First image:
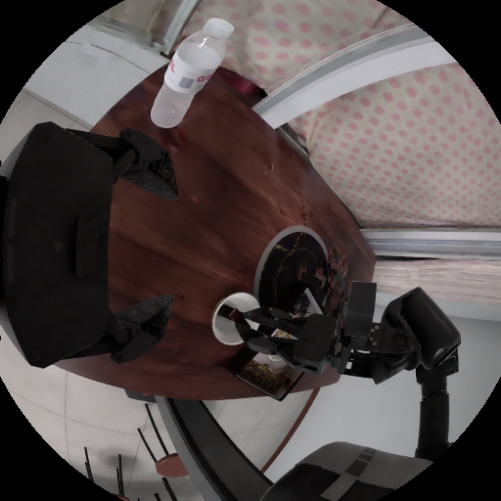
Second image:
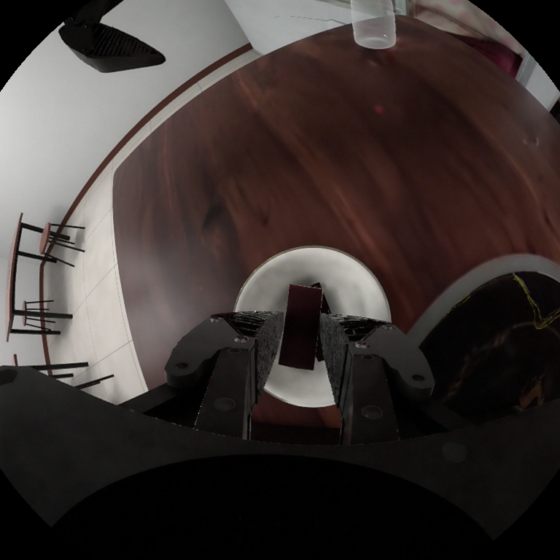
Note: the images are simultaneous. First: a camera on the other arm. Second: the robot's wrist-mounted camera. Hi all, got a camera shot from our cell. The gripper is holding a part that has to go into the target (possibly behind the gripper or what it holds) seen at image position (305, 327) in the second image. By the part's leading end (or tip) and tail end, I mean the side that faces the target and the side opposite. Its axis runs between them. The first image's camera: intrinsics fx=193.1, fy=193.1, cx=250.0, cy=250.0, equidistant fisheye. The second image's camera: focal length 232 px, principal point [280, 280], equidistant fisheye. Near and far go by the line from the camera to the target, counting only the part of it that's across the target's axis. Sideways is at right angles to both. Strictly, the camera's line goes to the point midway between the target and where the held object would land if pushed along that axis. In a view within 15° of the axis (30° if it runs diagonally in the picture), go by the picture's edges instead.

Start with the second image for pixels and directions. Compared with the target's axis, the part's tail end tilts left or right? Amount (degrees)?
14° right
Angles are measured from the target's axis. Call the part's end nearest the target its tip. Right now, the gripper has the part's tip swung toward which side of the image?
Left
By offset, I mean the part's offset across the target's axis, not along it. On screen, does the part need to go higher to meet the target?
No
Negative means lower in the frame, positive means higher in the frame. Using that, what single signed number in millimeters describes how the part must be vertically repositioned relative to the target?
-1.0 mm
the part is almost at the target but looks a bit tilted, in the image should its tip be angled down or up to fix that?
its tip should be angled up.
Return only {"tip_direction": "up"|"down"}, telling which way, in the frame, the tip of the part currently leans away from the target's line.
{"tip_direction": "down"}
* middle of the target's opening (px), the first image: [238, 319]
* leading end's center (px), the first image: [240, 321]
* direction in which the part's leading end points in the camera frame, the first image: [-0.65, 0.22, 0.73]
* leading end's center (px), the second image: [301, 326]
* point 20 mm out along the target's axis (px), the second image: [298, 330]
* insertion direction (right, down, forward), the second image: [0.33, 0.13, 0.94]
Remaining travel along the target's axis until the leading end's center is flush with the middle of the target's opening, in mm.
Unclear from this far: roughly 0 to 14 mm. A closer look would settle it.
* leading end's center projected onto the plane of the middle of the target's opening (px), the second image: [304, 326]
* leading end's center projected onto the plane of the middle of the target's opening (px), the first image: [237, 319]
